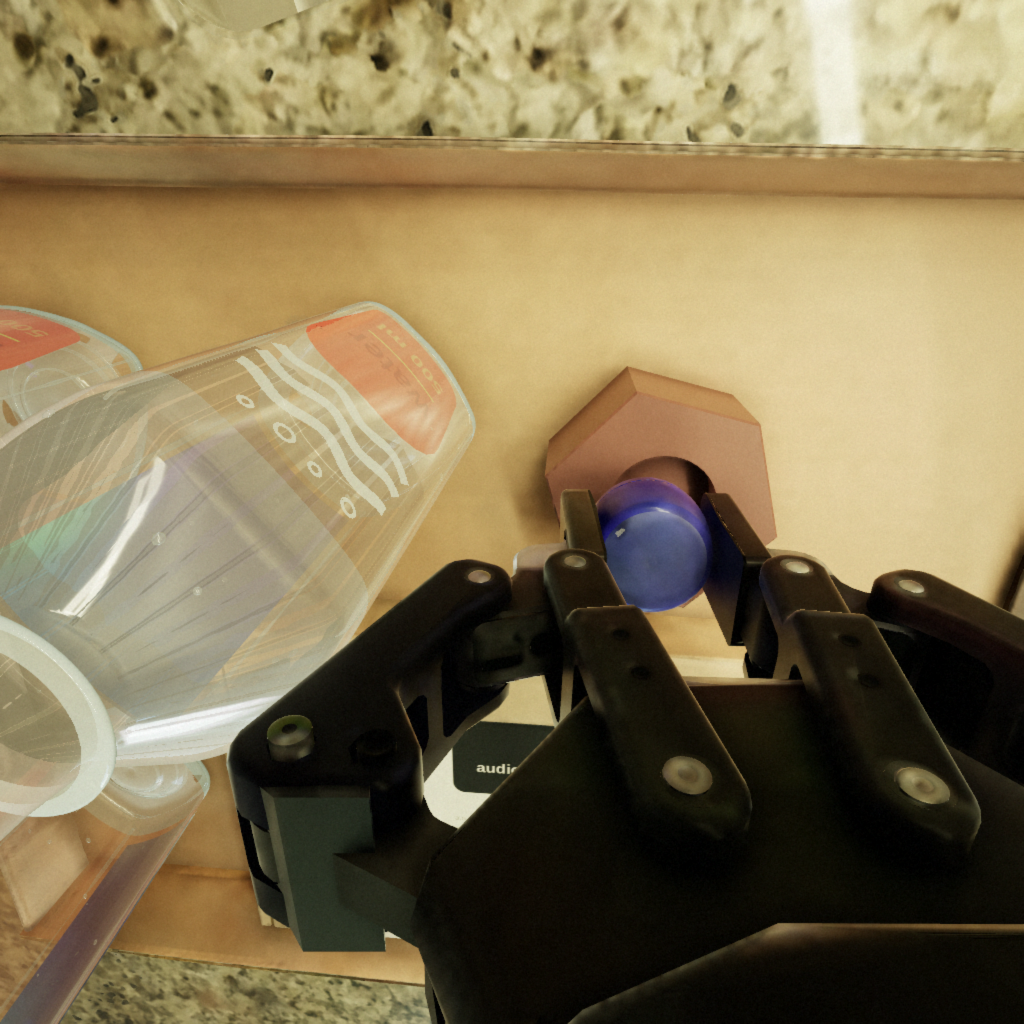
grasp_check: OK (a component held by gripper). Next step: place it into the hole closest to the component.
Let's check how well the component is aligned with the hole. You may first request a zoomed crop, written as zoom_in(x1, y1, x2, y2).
zoom_in(490, 360, 800, 670)
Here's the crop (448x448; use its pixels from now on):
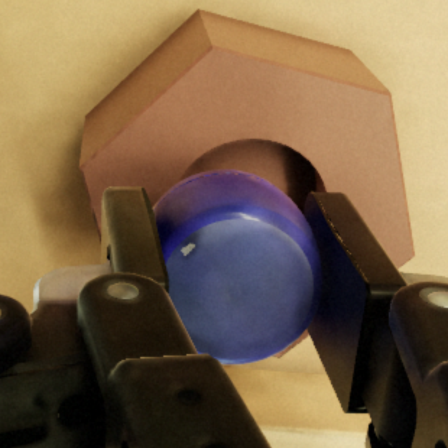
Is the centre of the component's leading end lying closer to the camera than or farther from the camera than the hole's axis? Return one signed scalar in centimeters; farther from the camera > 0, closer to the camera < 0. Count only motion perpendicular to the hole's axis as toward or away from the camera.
-0.4
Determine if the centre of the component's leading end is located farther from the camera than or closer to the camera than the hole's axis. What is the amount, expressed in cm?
0.4 cm closer
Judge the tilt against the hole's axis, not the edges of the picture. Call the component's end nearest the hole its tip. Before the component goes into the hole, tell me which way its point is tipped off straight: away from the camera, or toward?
Away
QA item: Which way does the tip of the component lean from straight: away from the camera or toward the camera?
The tip leans 5° away from the camera.
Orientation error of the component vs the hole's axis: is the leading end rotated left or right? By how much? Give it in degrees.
2° left
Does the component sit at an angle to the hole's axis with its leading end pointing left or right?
Left
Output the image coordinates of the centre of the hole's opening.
[248, 213]
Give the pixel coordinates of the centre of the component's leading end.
[221, 245]
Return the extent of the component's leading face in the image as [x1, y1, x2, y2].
[140, 167, 303, 319]
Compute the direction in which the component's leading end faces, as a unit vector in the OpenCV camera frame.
[0.08, -0.31, 0.95]
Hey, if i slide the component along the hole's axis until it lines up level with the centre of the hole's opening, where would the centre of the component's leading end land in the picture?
[211, 201]
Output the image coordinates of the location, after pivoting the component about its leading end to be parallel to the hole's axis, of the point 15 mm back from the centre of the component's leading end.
[229, 282]
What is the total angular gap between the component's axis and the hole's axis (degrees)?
5
